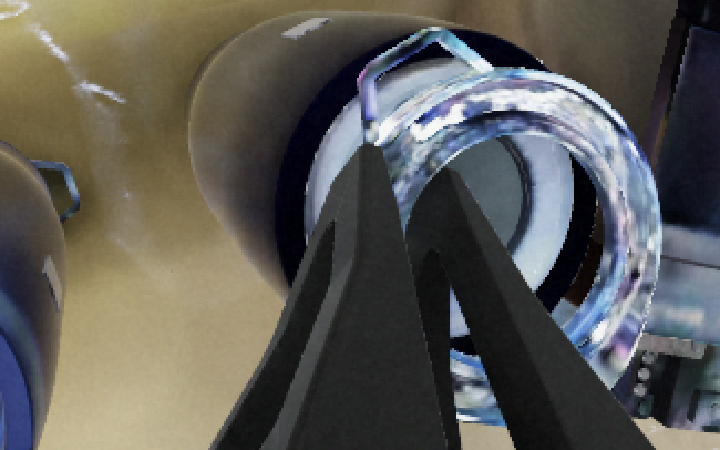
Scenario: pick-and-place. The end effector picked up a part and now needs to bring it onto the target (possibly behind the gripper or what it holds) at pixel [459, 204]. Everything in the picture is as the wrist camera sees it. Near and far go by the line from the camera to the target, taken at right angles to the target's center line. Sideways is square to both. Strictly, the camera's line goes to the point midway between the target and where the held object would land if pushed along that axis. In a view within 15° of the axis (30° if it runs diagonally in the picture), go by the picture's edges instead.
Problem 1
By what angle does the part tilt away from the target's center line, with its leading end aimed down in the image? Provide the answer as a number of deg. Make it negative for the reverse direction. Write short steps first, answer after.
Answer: Leading end at (491, 235)
10 mm back along its center line: (514, 249)
If it were straight, that would be at (515, 248)
The difference has a component of 1.1 px down in the image
At about 5.29 px/mm, that's 1.1 / 5.29 = 0.2 mm
Its back end leans asin(0.2 / 10) = 1° that way, so its leading end points up in the image
So: -1

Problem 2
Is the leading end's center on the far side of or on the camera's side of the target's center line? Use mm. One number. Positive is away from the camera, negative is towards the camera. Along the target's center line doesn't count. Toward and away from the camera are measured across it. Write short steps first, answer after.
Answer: Leading end at (491, 235), target at (459, 204)
Gap along the axis ≈ 8.1 mm
Pushed straight on, it lands at (474, 226)
Its miss has a component of 22.3 px away from the camera
Scale that way ≈ 4.26 px/mm
Offset = 22.3 / 4.26 = 5.2 mm
So: 5.2

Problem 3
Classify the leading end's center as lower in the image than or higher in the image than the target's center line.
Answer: Lower

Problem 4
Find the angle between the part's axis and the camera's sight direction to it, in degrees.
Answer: 30°
